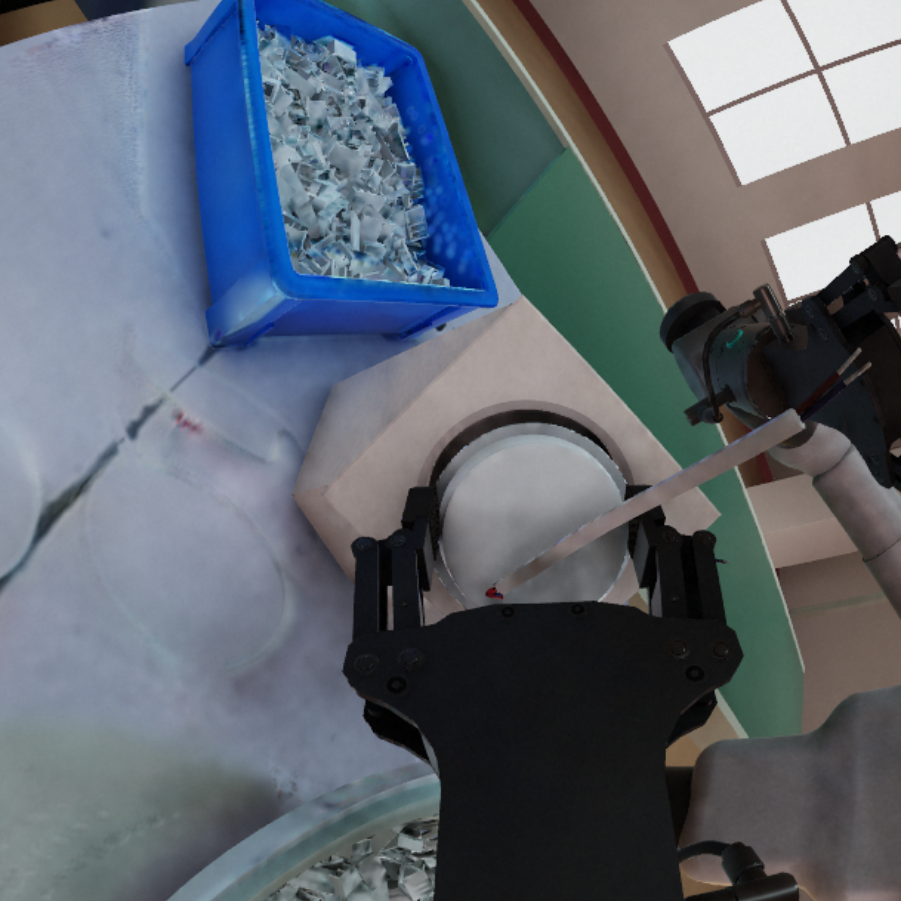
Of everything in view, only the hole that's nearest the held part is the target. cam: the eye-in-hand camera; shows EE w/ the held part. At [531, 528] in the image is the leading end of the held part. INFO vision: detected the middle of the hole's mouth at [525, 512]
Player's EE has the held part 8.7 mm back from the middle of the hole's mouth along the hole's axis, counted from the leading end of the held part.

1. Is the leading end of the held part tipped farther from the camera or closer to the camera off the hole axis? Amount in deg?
farther, 10°
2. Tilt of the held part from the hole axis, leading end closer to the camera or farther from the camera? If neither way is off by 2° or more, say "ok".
farther
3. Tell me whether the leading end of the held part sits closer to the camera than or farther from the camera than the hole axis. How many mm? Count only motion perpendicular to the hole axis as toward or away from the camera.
farther, 3 mm
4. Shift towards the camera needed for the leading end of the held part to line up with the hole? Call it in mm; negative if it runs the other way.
3
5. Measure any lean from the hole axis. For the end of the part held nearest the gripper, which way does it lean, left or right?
right
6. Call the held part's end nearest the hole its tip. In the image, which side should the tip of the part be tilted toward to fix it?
Right
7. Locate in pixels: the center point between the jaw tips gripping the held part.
[531, 500]
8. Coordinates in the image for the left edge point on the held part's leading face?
[427, 540]
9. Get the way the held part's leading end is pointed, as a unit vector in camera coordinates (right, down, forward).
[0.01, 0.08, 1.00]
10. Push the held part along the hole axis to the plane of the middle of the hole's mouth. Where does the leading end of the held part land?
[530, 520]
